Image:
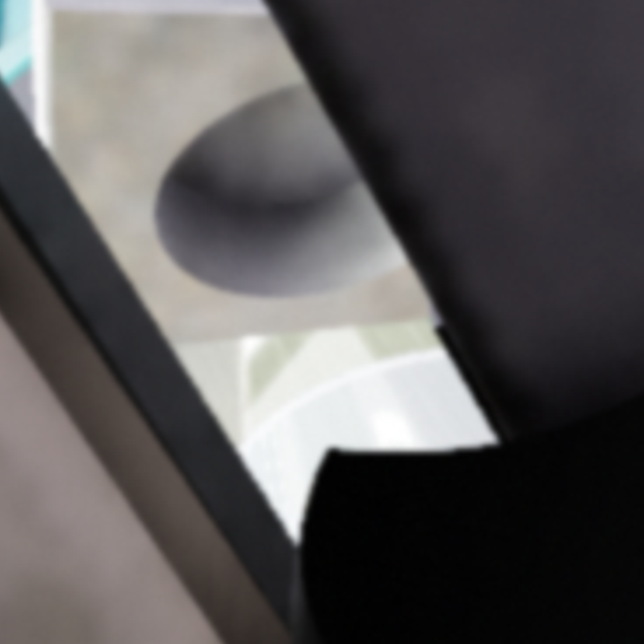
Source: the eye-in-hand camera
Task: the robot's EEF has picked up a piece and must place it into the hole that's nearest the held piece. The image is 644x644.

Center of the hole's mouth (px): [325, 199]
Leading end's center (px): [396, 442]
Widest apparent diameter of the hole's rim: 337 px
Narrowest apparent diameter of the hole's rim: 209 px
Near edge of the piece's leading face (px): [371, 361]
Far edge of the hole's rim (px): [351, 286]
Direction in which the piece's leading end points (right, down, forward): [-0.28, -0.75, 0.60]
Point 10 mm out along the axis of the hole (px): [344, 262]
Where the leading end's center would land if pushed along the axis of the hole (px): [335, 239]
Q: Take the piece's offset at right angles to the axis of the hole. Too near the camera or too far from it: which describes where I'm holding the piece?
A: Too far from it.
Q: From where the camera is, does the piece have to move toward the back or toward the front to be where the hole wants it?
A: front
